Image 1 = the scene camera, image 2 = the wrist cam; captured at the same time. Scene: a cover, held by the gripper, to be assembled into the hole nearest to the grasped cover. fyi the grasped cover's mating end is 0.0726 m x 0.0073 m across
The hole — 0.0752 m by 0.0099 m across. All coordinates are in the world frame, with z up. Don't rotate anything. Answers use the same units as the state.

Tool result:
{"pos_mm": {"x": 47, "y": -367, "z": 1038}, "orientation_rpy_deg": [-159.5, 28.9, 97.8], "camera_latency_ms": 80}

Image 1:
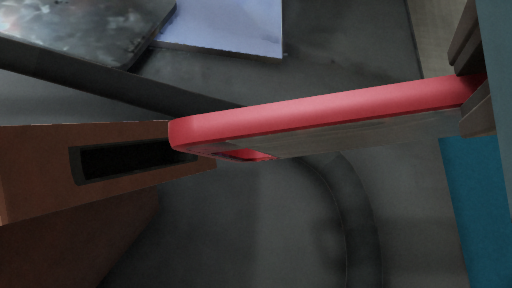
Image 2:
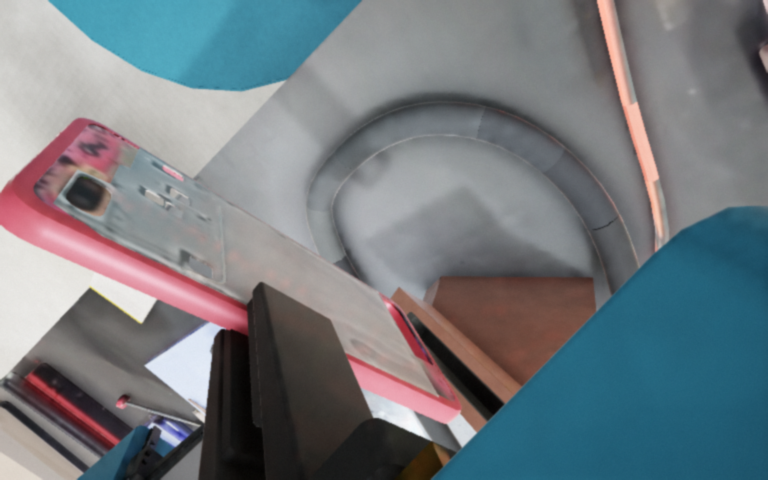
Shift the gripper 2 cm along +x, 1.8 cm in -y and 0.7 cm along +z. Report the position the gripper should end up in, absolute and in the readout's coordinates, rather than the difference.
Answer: {"x": 67, "y": -385, "z": 1045}
